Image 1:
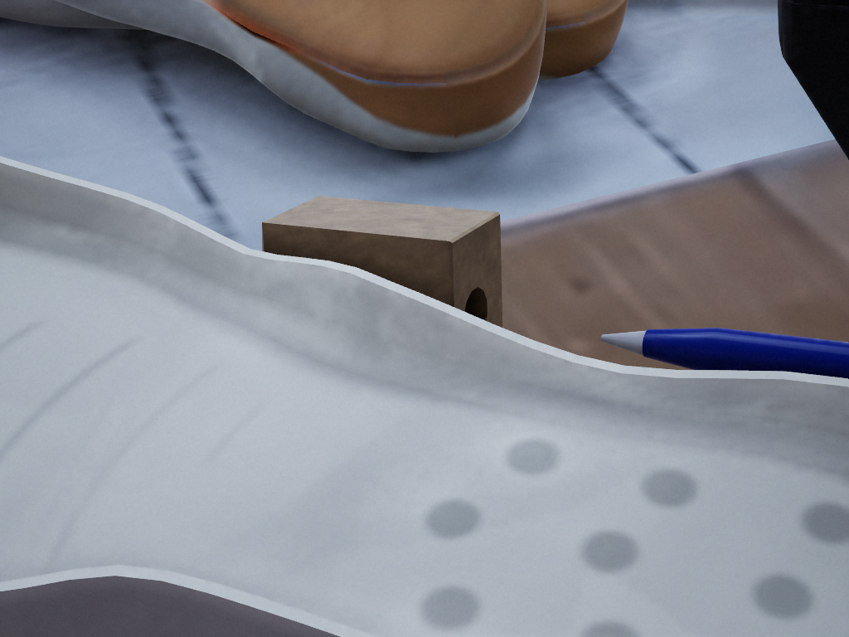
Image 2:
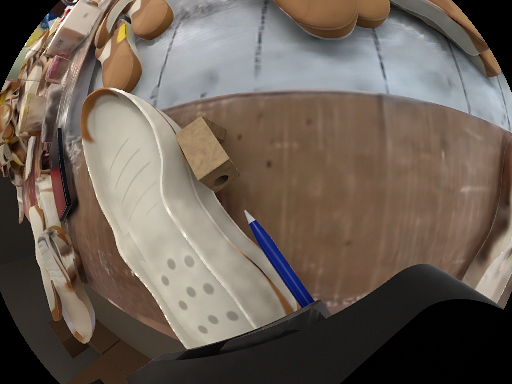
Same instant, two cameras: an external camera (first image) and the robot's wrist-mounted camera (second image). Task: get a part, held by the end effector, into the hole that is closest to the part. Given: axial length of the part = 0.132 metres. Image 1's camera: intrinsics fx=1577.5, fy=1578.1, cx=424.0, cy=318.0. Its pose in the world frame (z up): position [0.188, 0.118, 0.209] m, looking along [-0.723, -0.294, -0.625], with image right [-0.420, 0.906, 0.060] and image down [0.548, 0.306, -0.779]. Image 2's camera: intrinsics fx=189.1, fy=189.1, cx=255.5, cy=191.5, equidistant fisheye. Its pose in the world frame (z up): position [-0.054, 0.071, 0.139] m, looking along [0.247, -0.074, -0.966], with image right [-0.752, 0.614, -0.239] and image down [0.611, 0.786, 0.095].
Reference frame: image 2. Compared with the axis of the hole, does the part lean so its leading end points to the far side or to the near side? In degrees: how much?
0 degrees
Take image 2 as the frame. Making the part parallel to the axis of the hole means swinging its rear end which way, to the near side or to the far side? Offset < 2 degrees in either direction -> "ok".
ok
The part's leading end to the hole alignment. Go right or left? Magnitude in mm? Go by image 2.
2.5 mm left
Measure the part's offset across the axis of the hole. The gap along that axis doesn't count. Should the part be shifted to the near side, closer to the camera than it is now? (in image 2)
Yes
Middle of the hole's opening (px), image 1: [475, 315]
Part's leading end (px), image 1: [602, 338]
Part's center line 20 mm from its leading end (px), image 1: [716, 351]
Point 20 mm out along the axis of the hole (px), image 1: [582, 328]
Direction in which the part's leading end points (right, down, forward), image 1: [-0.89, -0.11, 0.44]
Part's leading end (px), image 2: [244, 210]
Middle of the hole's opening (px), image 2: [221, 180]
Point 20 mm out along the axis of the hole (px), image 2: [238, 208]
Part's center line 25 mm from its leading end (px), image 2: [269, 248]
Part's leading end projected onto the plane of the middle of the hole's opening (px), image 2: [225, 179]
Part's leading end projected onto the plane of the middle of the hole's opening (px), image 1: [481, 323]
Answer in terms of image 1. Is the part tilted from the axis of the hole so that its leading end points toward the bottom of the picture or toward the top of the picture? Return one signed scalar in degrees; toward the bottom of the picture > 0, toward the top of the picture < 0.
0
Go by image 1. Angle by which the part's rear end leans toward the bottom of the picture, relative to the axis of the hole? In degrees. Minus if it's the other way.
0
